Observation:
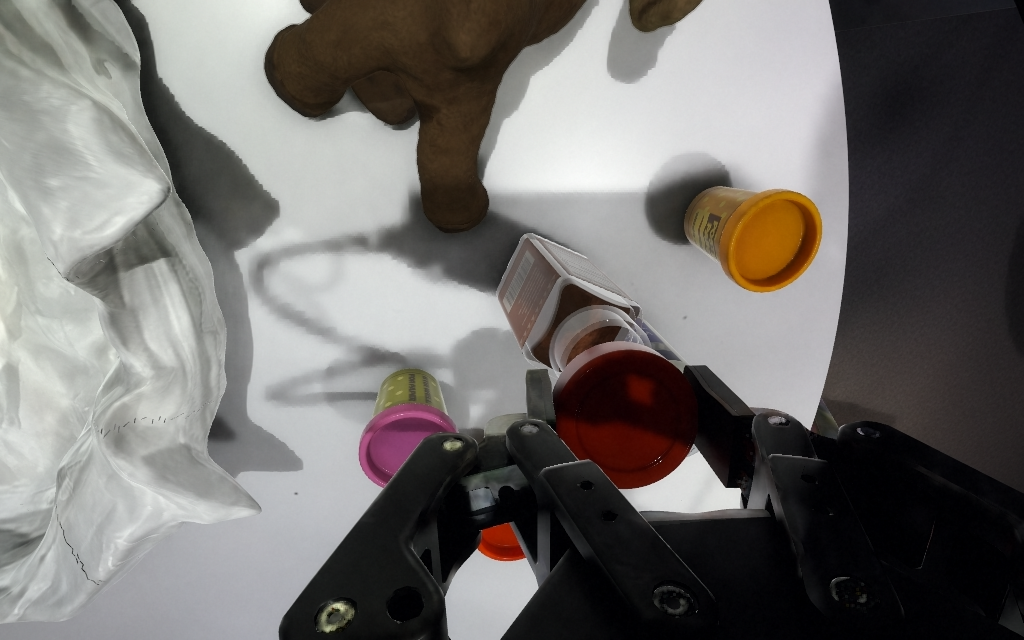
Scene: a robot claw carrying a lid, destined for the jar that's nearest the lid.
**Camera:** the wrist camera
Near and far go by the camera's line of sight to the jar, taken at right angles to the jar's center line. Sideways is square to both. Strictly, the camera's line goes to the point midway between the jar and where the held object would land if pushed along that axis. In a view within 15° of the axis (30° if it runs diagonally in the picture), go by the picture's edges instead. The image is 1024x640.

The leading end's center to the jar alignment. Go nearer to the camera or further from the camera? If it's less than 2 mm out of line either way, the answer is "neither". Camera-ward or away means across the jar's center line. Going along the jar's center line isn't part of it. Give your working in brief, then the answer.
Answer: Leading end at (617, 407), jar at (606, 364)
Gap along the axis ≈ 32.3 mm
Pushed straight on, it lands at (586, 361)
Its miss has a component of 14.6 px nearer to the camera
Scale that way ≈ 2.15 px/mm
Offset = 14.6 / 2.15 = 6.8 mm
Answer: further
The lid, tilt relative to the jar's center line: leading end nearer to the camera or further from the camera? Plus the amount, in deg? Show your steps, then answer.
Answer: If it were straight, the lid would be seen about 40° from end-on
It's seen about 22° from end-on
Its tail end leans 40 - 22 = 18° nearer to the camera, so its leading end points further from the camera
Answer: further, 18°
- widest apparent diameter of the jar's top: 99 px
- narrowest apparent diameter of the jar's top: 81 px
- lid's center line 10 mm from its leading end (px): (624, 417)
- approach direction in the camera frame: [-0.19, -0.40, 0.90]
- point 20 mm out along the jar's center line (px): (626, 391)
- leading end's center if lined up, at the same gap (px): (641, 411)
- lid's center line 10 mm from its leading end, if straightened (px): (629, 425)
